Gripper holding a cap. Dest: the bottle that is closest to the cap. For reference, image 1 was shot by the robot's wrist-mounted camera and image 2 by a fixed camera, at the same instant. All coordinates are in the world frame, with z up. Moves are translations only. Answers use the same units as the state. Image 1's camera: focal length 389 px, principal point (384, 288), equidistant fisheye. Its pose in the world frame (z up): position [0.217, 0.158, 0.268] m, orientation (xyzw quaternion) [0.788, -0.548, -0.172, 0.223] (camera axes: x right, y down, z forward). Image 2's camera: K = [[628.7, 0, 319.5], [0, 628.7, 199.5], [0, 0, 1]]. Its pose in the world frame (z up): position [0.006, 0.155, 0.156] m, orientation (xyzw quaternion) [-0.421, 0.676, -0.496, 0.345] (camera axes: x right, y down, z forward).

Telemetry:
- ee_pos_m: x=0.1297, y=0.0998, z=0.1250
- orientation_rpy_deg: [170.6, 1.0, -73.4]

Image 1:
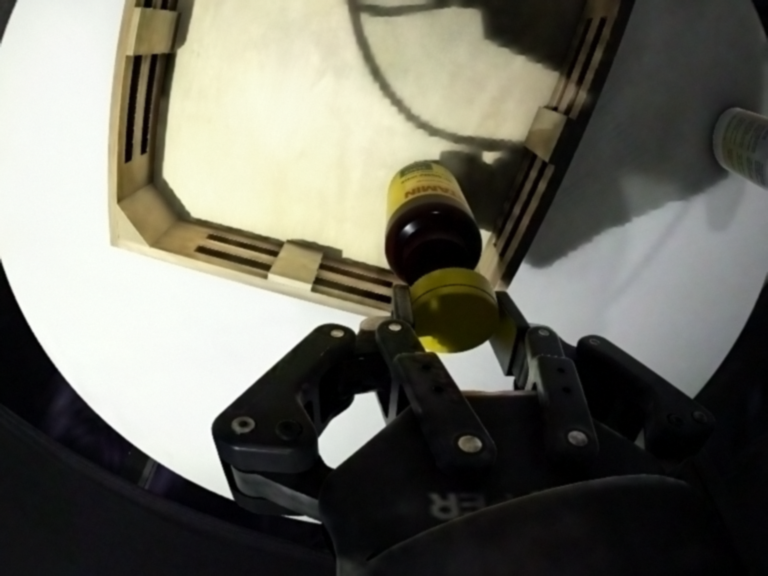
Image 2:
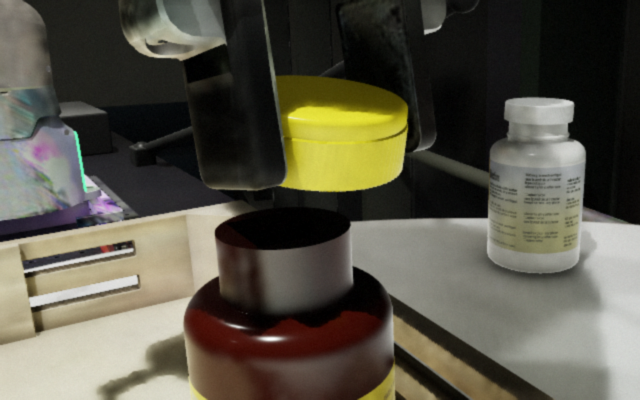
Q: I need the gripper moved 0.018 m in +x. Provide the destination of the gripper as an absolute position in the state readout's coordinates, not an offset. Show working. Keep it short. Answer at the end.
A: Now at x=0.1297, y=0.0998, z=0.1250
Move by x=0.0180, y=0.0000, z=0.0000
x: 0.1297 + 0.0180 = 0.1477
y: 0.0998 + 0.0000 = 0.0998
z: 0.1250 + 0.0000 = 0.1250
Answer: x=0.1477, y=0.0998, z=0.1250

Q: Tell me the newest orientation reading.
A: [170.6, 1.0, -73.4]

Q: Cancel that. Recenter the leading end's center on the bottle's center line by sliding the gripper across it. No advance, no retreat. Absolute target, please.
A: x=0.1345, y=0.1066, z=0.1250
